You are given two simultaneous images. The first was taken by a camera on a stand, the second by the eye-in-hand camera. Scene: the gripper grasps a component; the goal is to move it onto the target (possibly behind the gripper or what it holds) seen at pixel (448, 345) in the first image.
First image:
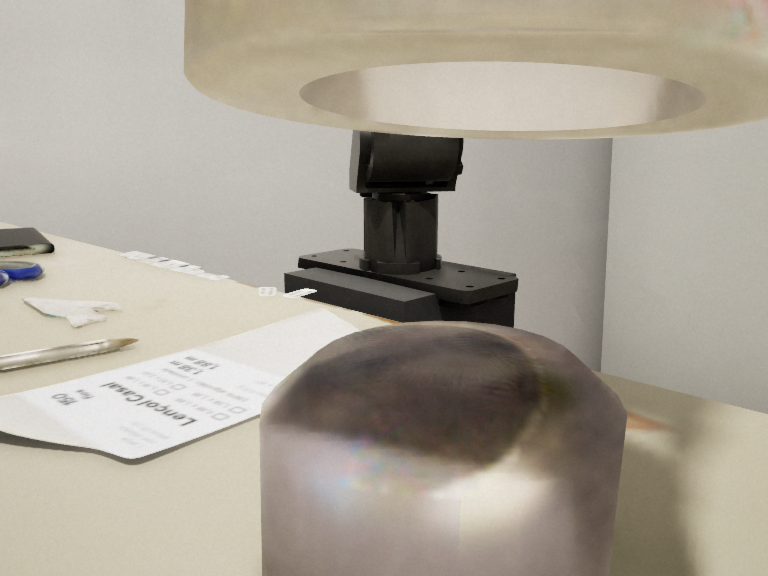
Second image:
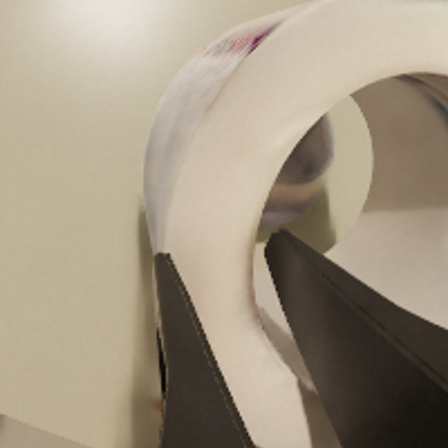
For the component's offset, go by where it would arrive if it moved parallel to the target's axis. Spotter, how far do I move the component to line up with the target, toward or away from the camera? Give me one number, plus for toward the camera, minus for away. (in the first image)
+6.5 mm
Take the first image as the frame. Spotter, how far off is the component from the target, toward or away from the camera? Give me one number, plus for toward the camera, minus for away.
-6.5 mm
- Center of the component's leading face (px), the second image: [286, 171]
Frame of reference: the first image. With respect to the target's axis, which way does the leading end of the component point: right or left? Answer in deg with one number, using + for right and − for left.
-0.6
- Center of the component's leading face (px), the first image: [497, 106]
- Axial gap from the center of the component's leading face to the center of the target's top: 46.7 mm
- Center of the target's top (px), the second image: [271, 148]
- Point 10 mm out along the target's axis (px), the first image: [449, 296]
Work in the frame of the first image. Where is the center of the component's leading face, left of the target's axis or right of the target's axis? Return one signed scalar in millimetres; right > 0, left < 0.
+8.1
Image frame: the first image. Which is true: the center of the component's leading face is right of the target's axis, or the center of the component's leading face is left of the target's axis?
Right
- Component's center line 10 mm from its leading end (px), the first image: [500, 52]
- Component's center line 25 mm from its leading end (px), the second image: [308, 185]
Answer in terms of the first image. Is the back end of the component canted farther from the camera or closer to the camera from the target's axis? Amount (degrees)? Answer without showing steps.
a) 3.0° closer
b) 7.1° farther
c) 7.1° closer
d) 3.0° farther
b
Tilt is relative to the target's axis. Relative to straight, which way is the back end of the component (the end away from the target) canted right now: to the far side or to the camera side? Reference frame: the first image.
Far side
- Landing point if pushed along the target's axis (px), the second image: [257, 165]
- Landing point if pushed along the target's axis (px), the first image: [488, 337]
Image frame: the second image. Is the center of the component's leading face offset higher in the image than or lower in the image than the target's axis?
Lower
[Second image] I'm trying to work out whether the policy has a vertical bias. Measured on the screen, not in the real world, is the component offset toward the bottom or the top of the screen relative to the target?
Bottom
